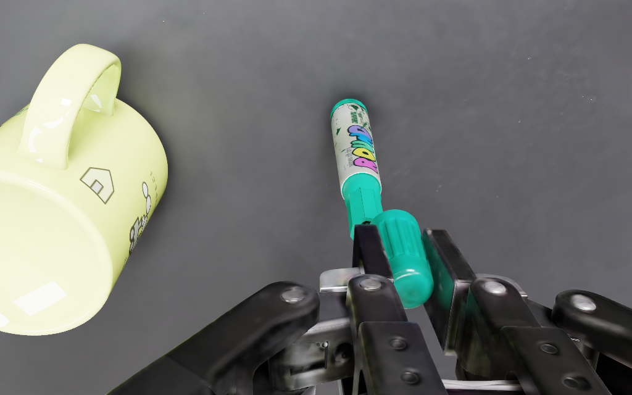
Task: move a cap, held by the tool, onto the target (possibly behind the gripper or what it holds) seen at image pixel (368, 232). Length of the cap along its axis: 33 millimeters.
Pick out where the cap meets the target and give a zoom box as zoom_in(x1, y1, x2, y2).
zoom_in(310, 150, 470, 310)
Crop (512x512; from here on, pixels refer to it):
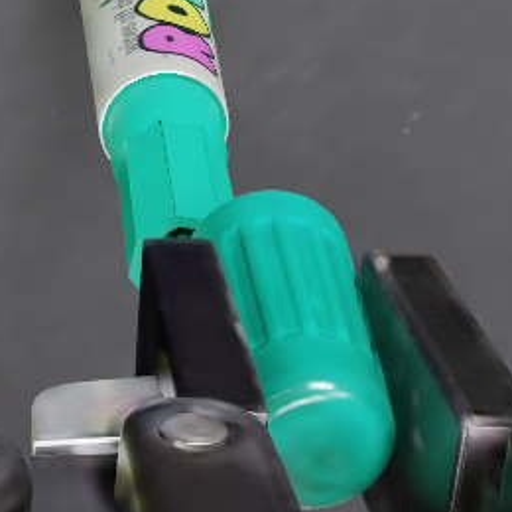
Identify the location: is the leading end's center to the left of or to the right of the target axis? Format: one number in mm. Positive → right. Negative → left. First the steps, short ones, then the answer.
Leading end at (264, 262), target at (186, 265)
Gap along the axis ≈ 7.5 mm
Pushed straight on, it lands at (255, 224)
Its miss has a component of 75.1 px right
Scale that way ≈ 9.19 px/mm
Offset = 75.1 / 9.19 = 8.2 mm
So: 8.2
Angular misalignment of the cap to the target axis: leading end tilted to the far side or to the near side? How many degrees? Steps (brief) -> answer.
If it were straight, the cap would be seen about 34° from end-on
It's seen about 32° from end-on
Its rear end leans 34 - 32 = 2° to the near side, so its leading end points to the far side
So: far side, 2°
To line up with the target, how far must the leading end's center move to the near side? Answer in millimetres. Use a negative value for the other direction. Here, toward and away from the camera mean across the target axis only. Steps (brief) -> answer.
Leading end at (264, 262), target at (186, 265)
Gap along the axis ≈ 7.5 mm
Pushed straight on, it lands at (255, 224)
Its miss has a component of 27.1 px to the near side
Scale that way ≈ 7.68 px/mm
Offset = 27.1 / 7.68 = 3.5 mm
So: -3.5
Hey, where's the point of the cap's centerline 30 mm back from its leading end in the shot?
(309, 435)
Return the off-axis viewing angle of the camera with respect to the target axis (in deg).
34°
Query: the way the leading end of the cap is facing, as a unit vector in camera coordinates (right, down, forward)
[0.00, -0.45, 0.89]
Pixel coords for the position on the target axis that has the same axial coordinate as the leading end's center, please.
(193, 304)
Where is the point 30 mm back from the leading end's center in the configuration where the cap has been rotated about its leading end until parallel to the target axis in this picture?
(308, 447)
